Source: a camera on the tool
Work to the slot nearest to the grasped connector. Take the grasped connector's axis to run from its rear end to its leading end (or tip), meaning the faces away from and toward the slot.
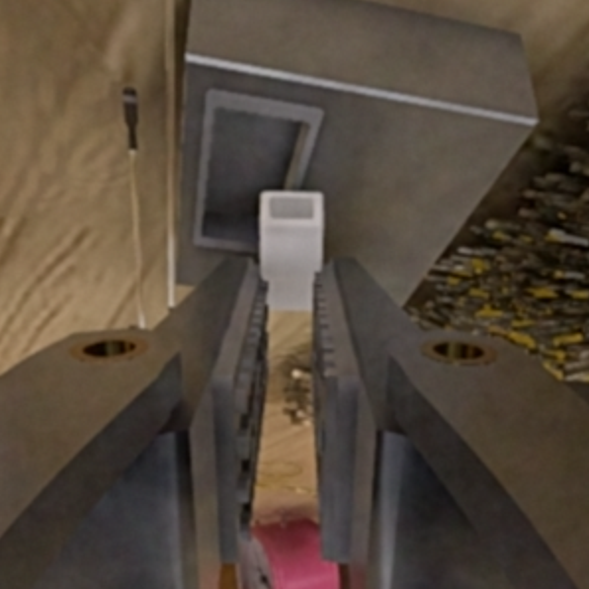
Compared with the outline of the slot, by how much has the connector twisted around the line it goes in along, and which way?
Anticlockwise, 11°.
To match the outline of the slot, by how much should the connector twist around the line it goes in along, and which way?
Clockwise, 11°.
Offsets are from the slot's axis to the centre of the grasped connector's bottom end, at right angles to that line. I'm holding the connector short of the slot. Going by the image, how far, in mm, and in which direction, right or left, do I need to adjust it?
7.6 mm, left
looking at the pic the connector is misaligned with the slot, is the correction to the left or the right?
to the left
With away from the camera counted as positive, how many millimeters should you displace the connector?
-10.0 mm
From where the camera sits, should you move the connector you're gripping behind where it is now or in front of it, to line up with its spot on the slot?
In front
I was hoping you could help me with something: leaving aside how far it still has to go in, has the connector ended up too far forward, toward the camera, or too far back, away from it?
back
